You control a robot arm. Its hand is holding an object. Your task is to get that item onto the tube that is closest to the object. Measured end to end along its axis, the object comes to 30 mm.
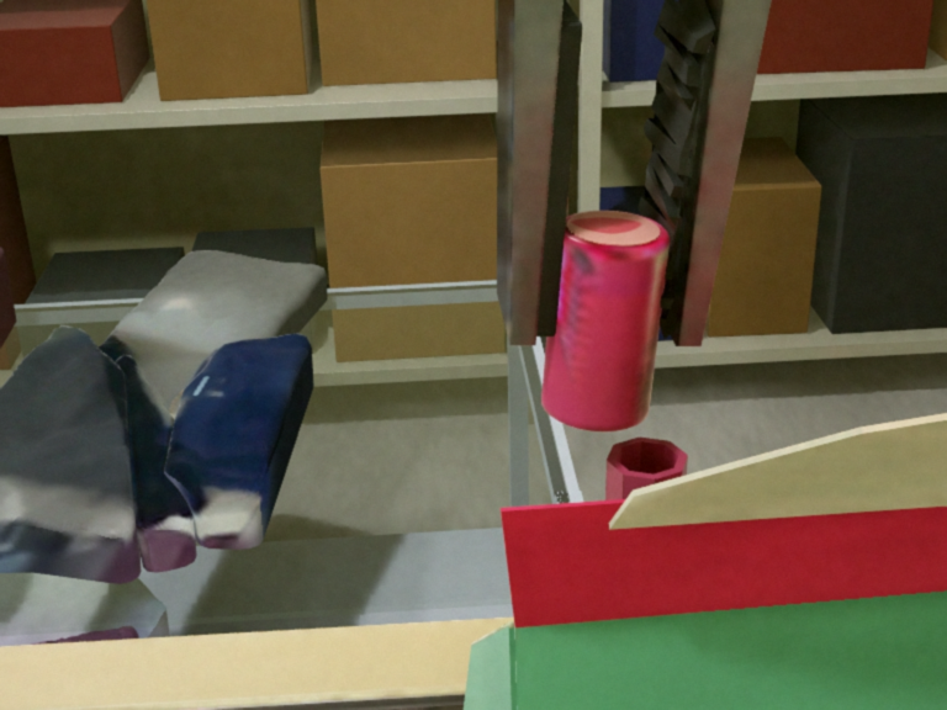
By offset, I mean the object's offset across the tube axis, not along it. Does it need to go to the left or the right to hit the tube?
right
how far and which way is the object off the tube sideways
8.4 mm left
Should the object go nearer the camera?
Yes
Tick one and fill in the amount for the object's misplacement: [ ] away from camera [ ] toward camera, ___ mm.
Away from camera, 2.1 mm
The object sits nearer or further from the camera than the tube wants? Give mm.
Further, 2.1 mm.
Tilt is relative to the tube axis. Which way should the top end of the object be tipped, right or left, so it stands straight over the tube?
It should be tipped left.
